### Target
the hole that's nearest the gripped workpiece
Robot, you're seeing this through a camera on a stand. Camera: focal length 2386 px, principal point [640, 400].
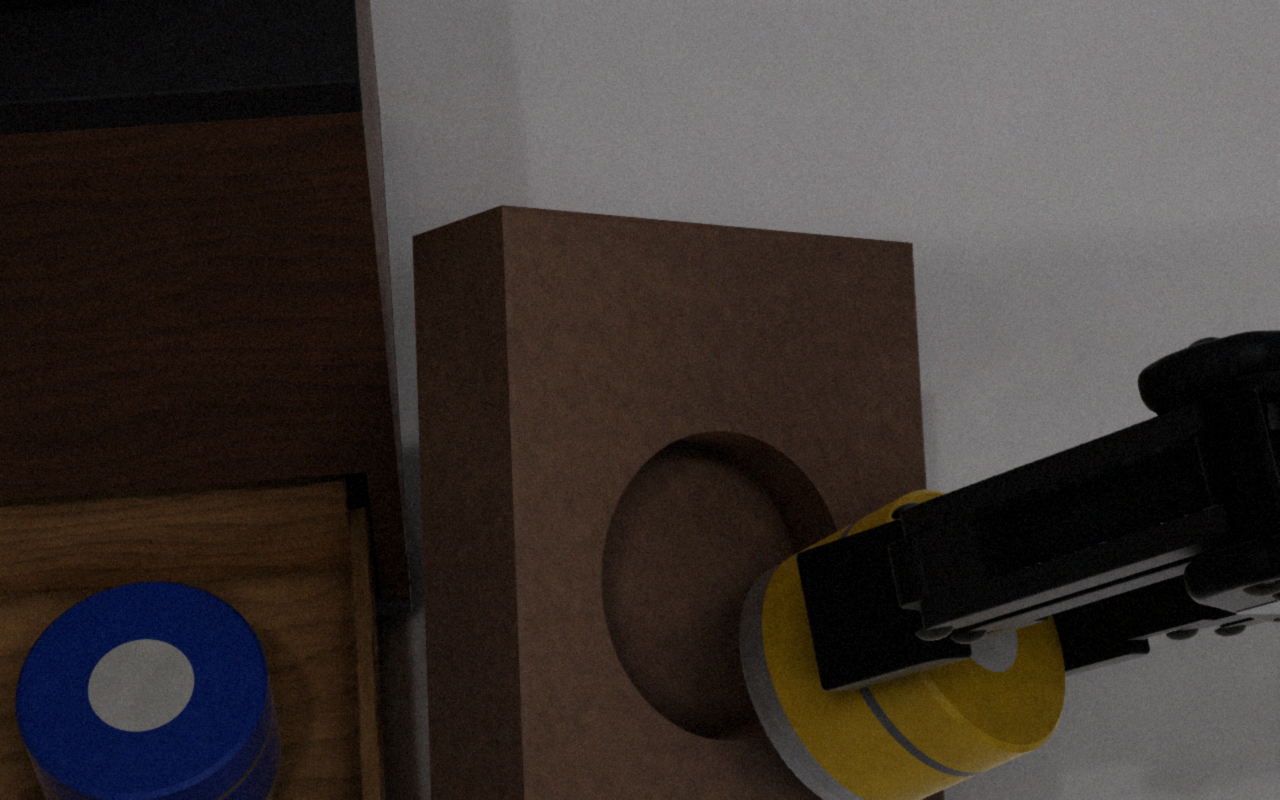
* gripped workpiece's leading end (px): [831, 688]
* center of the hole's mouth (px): [728, 584]
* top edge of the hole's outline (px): [718, 430]
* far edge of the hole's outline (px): [847, 579]
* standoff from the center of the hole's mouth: 8.3 mm
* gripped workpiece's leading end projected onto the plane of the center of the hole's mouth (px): [794, 689]

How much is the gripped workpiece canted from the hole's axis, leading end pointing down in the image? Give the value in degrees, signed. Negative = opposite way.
+19

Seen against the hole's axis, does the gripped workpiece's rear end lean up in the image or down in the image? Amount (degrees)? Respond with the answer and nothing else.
up, 19 degrees

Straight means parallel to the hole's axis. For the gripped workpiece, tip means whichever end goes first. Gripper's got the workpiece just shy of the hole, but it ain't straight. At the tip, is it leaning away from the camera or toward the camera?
Toward

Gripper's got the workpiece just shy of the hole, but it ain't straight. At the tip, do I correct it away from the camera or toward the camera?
Away

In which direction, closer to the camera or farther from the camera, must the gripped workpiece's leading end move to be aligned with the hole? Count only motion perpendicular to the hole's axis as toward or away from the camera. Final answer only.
closer

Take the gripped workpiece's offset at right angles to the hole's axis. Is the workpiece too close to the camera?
No.
